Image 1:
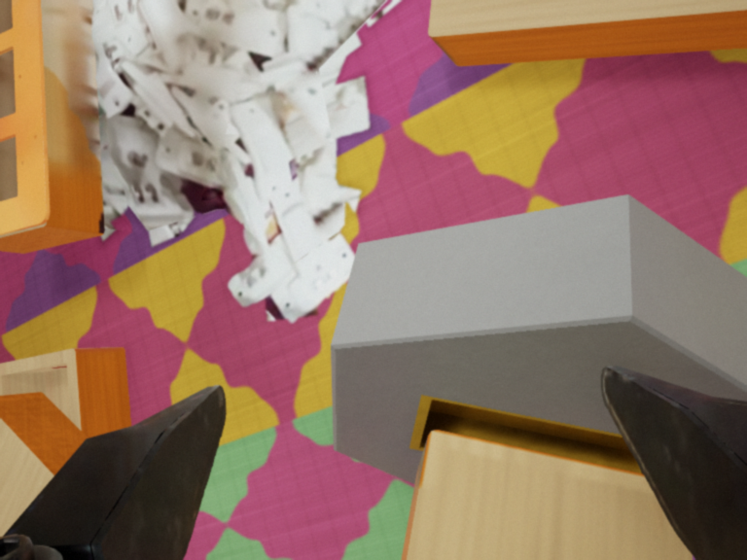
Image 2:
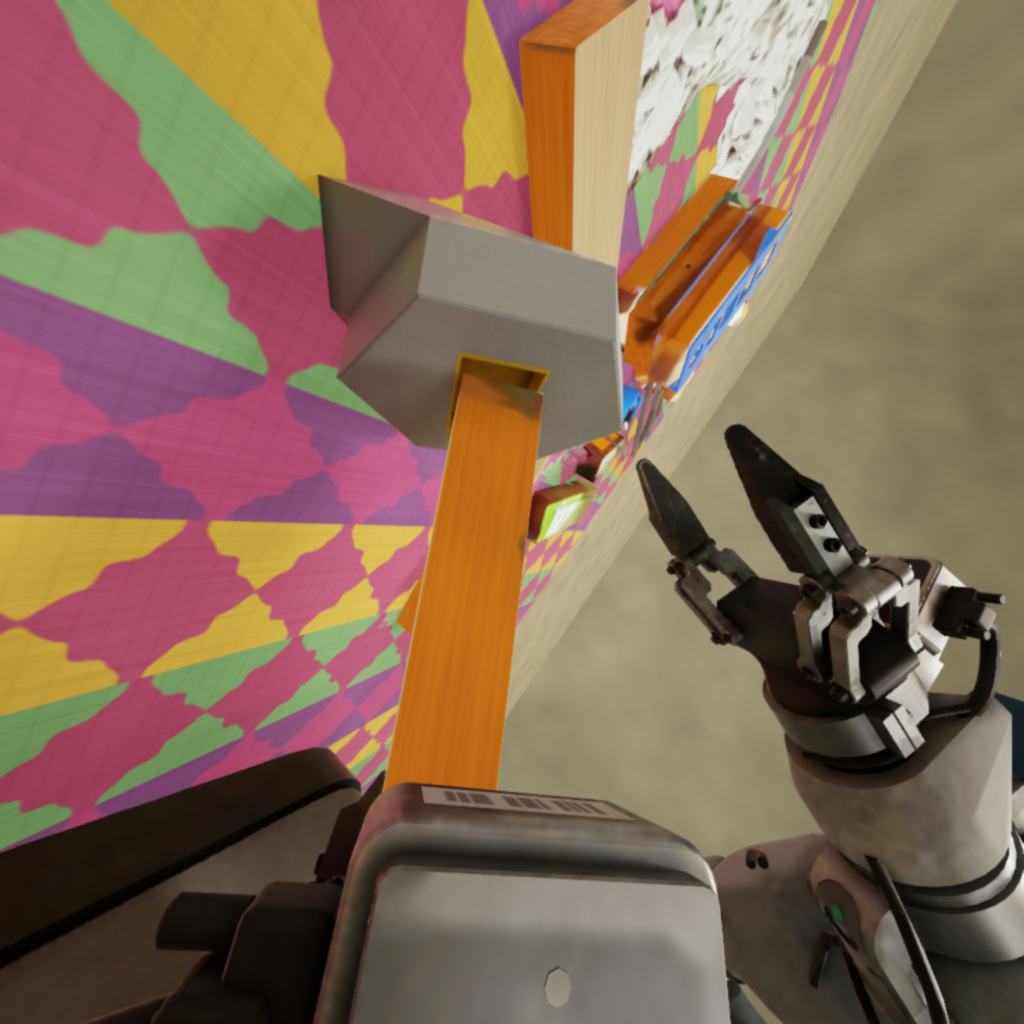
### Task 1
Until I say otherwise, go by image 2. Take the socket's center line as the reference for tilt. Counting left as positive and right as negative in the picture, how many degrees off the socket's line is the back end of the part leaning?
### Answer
3.5°

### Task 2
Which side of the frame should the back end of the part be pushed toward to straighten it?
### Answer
Right

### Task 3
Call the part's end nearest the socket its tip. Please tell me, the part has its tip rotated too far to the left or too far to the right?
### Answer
Too far to the right.
